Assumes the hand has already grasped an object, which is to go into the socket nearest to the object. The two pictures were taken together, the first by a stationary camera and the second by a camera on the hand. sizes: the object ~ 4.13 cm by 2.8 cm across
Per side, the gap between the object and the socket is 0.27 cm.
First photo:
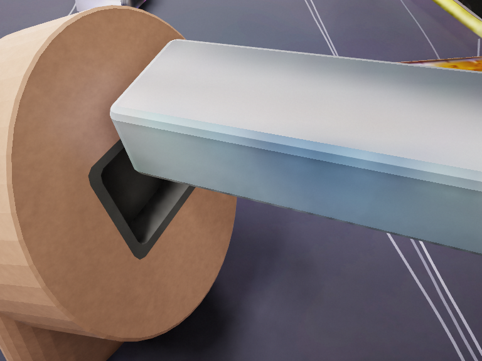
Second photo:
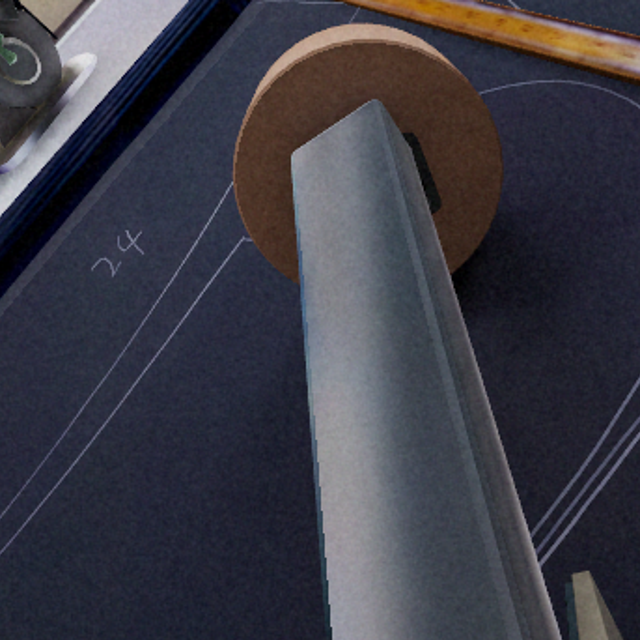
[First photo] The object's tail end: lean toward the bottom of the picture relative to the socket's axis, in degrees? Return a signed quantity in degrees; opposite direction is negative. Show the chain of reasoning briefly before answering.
Leading end at (151, 104)
50 mm back along its center line: (289, 128)
If it were straight, that would be at (285, 83)
The difference has a component of 44.2 px toward the bottom of the picture
At about 3.45 px/mm, that's 44.2 / 3.45 = 12.8 mm
Its tail end leans asin(12.8 / 50) = 15° that way, so its leading end points toward the top of the picture
Final answer: 15
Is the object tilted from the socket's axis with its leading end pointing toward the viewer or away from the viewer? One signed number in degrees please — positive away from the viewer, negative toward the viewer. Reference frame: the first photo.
-5
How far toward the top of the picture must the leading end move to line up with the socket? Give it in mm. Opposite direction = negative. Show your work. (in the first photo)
Leading end at (151, 104), socket at (155, 172)
Gap along the axis ≈ 11.7 mm
Pushed straight in, it lands at (125, 108)
Its miss has a component of 67.3 px toward the top of the picture
Scale that way ≈ 2.77 px/mm
Offset = 67.3 / 2.77 = 24.3 mm
Final answer: -24.3
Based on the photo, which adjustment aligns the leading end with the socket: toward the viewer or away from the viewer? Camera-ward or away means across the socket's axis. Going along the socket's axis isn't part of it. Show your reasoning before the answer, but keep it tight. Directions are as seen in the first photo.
The first photo: leading end at (151, 104), socket at (155, 172)
The second photo: leading end at (351, 150), socket at (373, 197)
Let g be the gap along the axis, d the offset away from the first photo's camera, and s the offset downward in the first photo
s ≈ -24.3 mm
In the first photo it looks 0.2 mm out along the axis: 0.76 g + 0.64 d + 0.05 s = 0.2
In the second photo it looks -5.0 mm across the axis (right is positive): 0.97 d - 0.25 s = -5.0
Solving: g = 11.5 mm, d = -11.4 mm
Final answer: away
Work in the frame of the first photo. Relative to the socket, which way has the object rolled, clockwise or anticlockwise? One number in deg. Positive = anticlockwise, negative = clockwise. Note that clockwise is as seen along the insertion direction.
9
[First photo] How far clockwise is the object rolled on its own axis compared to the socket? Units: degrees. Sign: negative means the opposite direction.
-9
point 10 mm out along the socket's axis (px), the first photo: (176, 171)
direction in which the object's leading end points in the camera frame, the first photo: [-0.90, -0.20, 0.39]
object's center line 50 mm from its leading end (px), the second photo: (368, 241)
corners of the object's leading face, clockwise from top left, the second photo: (290, 152), (375, 94), (409, 148), (331, 196)
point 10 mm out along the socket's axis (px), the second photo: (375, 207)
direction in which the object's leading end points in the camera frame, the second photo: [-0.18, -0.83, 0.53]
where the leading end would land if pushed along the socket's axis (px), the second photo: (350, 140)
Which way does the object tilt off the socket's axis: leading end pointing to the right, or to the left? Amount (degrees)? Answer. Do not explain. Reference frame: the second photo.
left, 1 degree
